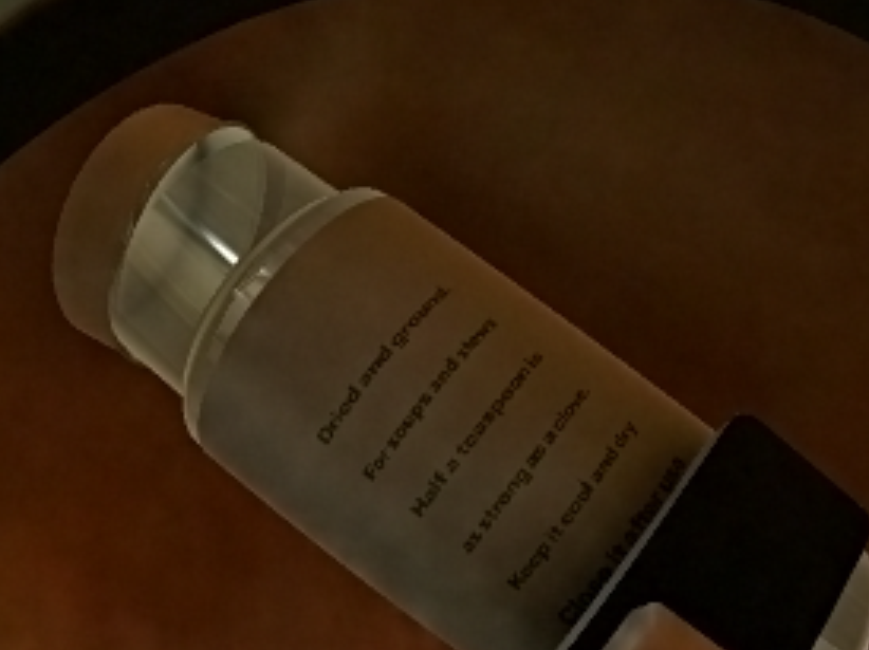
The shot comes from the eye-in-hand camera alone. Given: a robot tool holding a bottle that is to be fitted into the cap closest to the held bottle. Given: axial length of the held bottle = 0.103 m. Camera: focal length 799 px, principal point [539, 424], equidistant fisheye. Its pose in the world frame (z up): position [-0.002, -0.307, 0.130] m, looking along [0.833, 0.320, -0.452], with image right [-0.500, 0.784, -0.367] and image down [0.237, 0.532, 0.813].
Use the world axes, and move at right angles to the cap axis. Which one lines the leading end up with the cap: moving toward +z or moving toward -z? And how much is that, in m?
0.0031 m -z
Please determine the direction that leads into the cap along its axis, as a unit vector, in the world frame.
[0.35, -0.93, 0.00]
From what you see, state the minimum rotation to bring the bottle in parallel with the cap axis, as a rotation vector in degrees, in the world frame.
[-11, -4, 4]
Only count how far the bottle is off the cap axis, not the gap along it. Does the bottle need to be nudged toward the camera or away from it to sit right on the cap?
Away from it
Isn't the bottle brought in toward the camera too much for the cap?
Yes
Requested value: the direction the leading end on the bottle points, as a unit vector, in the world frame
[0.28, -0.94, -0.20]
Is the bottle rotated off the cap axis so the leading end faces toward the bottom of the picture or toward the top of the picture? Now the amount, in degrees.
12.0 degrees up
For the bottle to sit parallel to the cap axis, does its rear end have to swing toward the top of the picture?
yes
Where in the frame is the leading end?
[202, 248]
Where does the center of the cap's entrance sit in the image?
[196, 246]
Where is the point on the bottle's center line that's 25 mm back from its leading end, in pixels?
[329, 347]
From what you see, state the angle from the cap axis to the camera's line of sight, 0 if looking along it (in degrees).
62.5
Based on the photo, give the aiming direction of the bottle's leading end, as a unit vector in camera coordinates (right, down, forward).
[-0.80, -0.60, 0.03]
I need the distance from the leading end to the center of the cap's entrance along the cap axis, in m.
0.0047
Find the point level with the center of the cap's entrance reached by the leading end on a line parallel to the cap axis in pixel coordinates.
[177, 237]
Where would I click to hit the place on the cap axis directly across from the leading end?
[220, 257]
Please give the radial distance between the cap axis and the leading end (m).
0.0068
